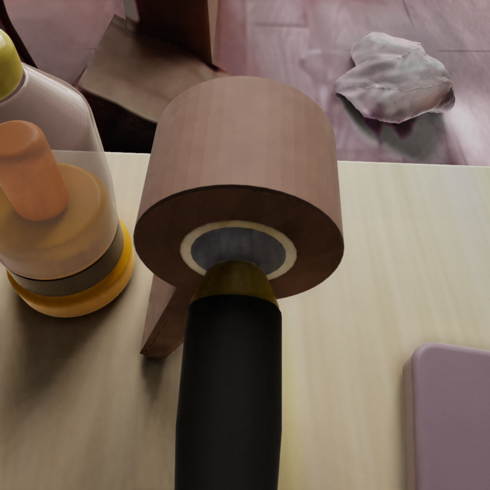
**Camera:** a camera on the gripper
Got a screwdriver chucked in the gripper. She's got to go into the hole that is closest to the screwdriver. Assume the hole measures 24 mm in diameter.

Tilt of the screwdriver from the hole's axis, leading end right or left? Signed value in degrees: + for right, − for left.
-0.9

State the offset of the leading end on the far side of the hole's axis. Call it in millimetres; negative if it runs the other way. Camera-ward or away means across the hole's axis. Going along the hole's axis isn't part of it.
2.9

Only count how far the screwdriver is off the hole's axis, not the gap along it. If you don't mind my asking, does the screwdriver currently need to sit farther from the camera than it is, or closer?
closer

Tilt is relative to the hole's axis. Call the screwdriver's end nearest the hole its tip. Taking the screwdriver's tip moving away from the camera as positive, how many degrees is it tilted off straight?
-6.6°

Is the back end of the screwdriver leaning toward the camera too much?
No
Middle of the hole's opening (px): [238, 255]
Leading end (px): [236, 266]
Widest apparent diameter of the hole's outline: 96 px
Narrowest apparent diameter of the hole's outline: 52 px
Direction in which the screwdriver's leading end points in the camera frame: [0.04, -0.89, 0.45]
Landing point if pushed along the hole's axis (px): [236, 261]
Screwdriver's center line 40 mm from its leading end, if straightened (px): [225, 429]
